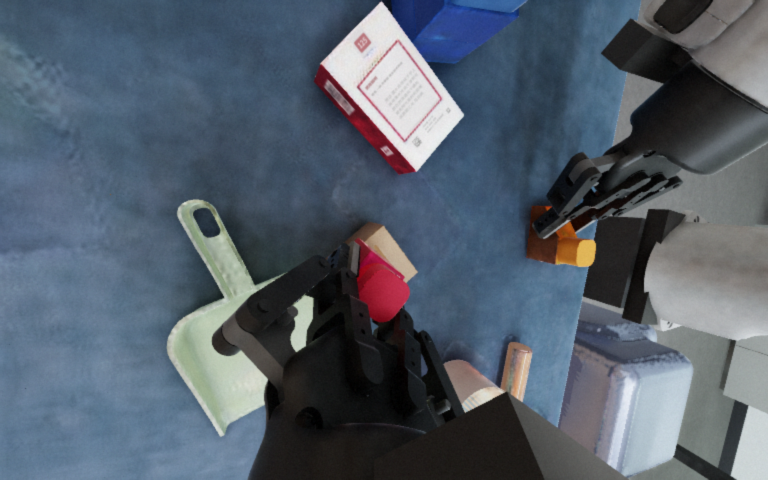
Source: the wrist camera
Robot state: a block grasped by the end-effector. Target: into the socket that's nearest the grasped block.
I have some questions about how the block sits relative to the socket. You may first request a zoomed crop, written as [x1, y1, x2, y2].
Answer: [270, 190, 400, 320]
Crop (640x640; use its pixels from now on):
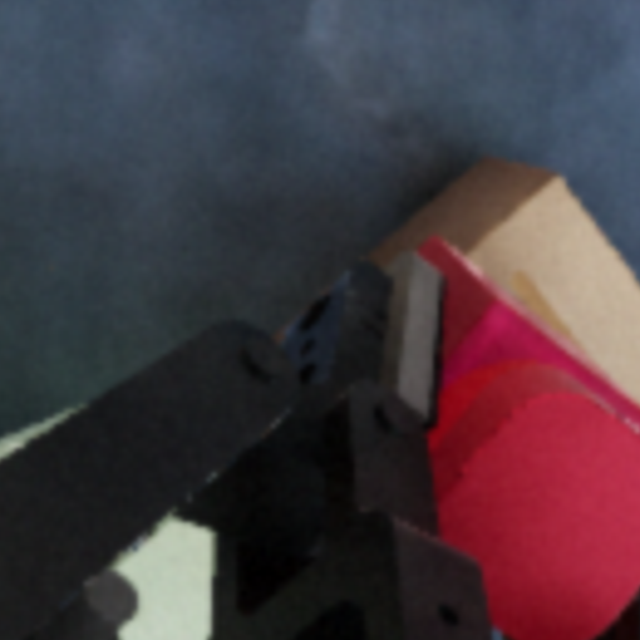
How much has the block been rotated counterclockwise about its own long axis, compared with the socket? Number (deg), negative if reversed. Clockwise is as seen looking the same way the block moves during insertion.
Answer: 13
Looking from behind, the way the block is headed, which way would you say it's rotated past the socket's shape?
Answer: Counterclockwise.
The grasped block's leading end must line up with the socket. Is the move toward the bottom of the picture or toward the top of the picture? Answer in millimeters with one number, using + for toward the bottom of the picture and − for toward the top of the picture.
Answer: 8.2
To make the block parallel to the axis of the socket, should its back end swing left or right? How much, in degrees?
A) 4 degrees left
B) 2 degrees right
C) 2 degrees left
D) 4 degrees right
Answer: D
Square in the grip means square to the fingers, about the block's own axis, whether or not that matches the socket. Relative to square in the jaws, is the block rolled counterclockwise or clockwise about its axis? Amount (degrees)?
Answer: Counterclockwise, 1 degree
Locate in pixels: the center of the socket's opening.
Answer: (505, 405)
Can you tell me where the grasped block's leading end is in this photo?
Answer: (445, 371)
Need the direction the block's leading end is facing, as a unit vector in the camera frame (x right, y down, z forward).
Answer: [-0.30, -0.23, 0.93]
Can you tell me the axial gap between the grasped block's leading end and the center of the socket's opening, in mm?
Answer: 5.6 mm
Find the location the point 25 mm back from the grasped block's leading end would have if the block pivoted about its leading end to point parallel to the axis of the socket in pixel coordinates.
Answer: (496, 409)
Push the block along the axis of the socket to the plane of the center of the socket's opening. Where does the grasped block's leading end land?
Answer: (435, 363)
